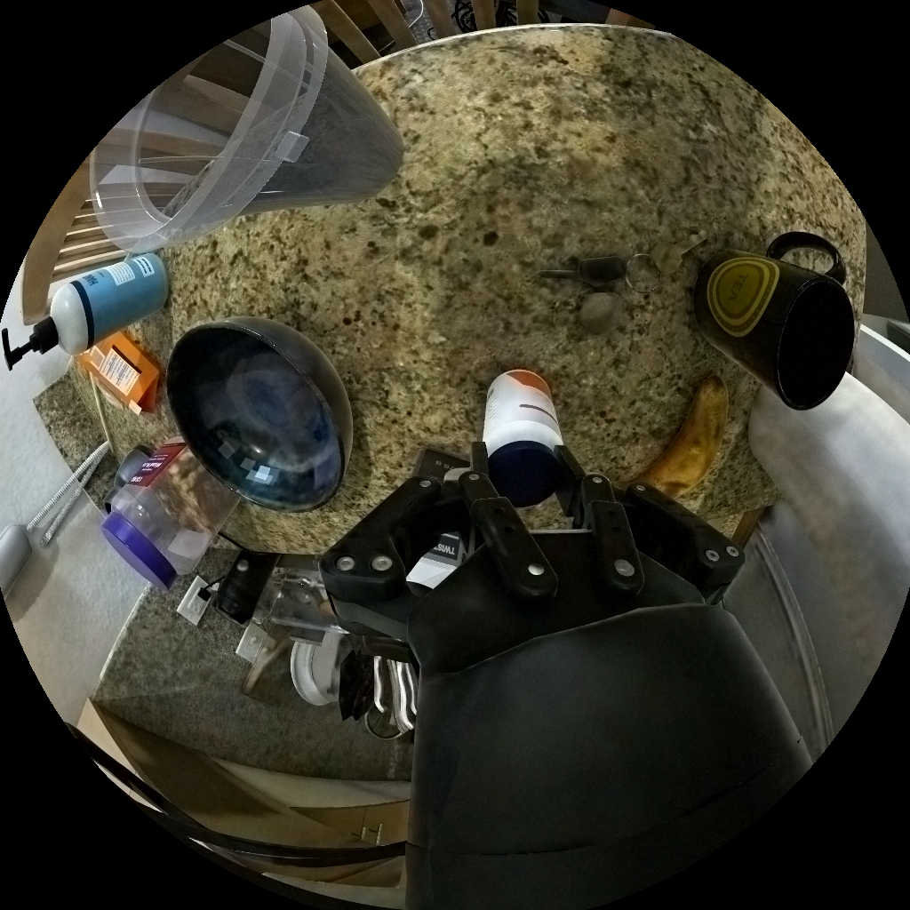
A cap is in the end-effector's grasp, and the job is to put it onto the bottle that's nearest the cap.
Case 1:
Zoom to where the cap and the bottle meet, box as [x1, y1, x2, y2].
[420, 380, 590, 550]
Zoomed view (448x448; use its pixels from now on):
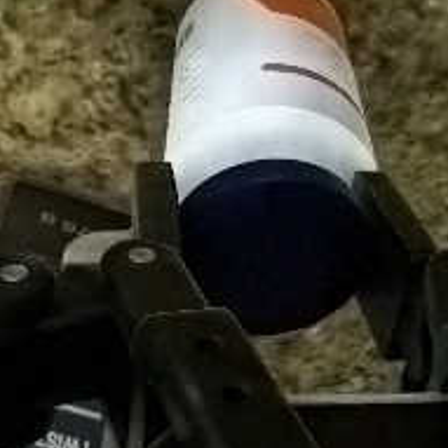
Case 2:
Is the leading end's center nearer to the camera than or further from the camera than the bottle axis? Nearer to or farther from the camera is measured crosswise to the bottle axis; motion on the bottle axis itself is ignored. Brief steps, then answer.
Leading end at [267, 242], bottle at [275, 279]
Gap along the axis ≈ 3.6 mm
Pushed straight on, it lands at [266, 230]
Its miss has a component of 49.8 px nearer to the camera
Scale that way ≈ 3.81 px/mm
Offset = 49.8 / 3.81 = 13.1 mm
=> Nearer
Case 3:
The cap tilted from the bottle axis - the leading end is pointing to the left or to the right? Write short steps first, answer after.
Leading end at [267, 242]
10 mm back along its center line: [273, 277]
If it were straight, that would be at [268, 278]
The difference has a component of 5.3 px to the right
At about 5.52 px/mm, that's 5.3 / 5.52 = 1.0 mm
Its rear end leans asin(1.0 / 10) = 6° that way, so its leading end points to the left
=> Left
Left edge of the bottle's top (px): [193, 283]
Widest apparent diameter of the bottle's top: 163 px
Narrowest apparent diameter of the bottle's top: 119 px
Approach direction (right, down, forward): [0.13, -0.61, 0.78]
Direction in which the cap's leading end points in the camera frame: [0.03, -0.59, 0.80]
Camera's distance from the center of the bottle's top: 17.5 cm
